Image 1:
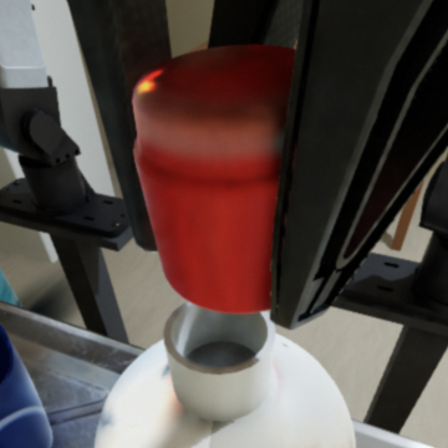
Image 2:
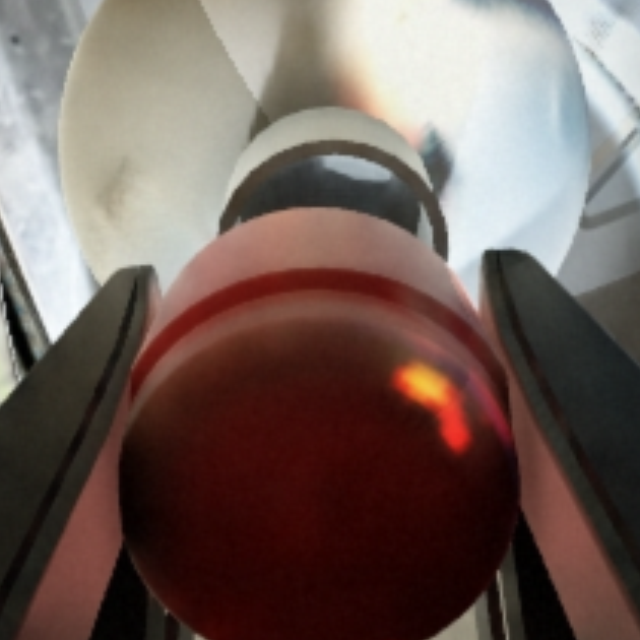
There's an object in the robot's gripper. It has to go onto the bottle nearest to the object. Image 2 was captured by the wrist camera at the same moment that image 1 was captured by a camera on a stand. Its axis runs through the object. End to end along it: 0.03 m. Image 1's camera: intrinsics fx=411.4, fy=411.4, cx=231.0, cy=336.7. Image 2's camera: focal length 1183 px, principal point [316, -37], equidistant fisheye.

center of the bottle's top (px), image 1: [219, 329]
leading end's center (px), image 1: [243, 260]
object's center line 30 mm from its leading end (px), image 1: [231, 68]
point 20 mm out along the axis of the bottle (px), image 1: [214, 245]
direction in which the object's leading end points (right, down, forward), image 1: [0.07, 0.63, 0.77]
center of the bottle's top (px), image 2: [332, 252]
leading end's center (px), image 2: [317, 362]
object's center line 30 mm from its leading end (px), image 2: [319, 518]
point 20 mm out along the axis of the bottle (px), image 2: [337, 328]
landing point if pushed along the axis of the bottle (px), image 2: [315, 302]
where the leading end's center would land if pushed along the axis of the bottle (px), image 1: [242, 319]
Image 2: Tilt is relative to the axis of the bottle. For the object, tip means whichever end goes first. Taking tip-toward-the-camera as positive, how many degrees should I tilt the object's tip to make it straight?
4 degrees
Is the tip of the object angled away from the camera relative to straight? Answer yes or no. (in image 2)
yes
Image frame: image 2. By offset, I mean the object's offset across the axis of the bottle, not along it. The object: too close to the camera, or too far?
Too far
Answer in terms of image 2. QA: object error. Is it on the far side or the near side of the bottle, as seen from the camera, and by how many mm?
Far side, 5.1 mm
